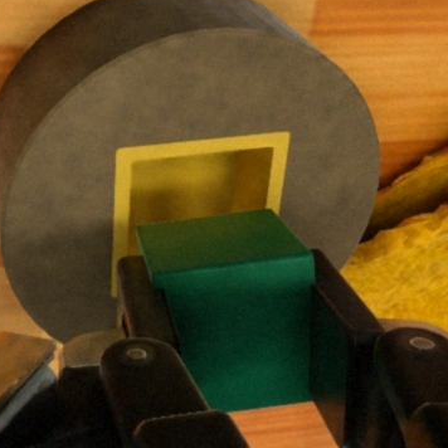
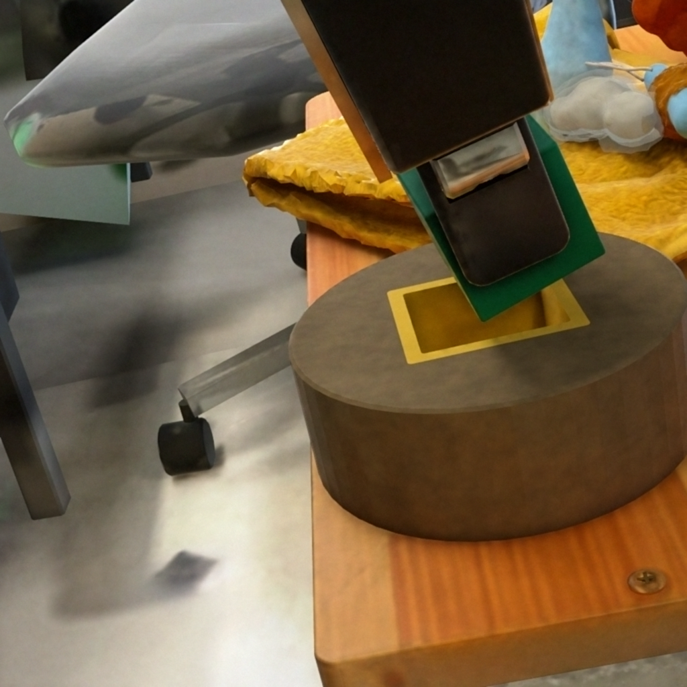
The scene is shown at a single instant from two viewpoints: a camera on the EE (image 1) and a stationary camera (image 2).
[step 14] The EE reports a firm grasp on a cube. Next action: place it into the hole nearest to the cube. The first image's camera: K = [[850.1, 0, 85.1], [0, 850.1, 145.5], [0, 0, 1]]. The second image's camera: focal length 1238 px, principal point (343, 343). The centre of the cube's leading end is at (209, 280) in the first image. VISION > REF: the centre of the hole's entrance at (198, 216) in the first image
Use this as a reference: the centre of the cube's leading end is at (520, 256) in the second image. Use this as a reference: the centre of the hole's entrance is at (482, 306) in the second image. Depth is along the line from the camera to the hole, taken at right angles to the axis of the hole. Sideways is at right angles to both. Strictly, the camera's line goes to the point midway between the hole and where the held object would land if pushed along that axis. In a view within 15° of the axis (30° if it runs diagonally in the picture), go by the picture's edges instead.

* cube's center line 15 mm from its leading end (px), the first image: (223, 308)
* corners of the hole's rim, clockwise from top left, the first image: (131, 161), (274, 146), (257, 266), (125, 284)
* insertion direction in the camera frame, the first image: [-0.22, -0.47, 0.85]
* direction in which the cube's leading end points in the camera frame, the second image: [0.45, 0.69, 0.57]
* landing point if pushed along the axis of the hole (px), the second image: (527, 297)
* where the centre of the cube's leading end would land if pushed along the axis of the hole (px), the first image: (194, 254)

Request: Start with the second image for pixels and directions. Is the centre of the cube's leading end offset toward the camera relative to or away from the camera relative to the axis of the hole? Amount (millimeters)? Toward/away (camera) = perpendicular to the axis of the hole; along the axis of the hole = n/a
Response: away, 1.2 mm

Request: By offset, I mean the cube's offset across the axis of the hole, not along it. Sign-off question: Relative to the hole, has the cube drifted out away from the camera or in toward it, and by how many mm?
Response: Out away from the camera, 1.2 mm

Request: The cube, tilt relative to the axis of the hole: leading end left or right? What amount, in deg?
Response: right, 15°

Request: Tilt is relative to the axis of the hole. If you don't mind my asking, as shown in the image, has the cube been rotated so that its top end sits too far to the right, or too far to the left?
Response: Its top end sits 15° too far to the left.

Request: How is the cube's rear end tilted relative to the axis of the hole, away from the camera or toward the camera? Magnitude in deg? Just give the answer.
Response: toward, 13°

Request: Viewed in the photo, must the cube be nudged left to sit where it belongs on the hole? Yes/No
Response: Yes

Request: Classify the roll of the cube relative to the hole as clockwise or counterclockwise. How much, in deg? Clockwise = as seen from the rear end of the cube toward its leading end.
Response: counterclockwise, 5°

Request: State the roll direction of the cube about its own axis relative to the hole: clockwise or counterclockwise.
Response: counterclockwise
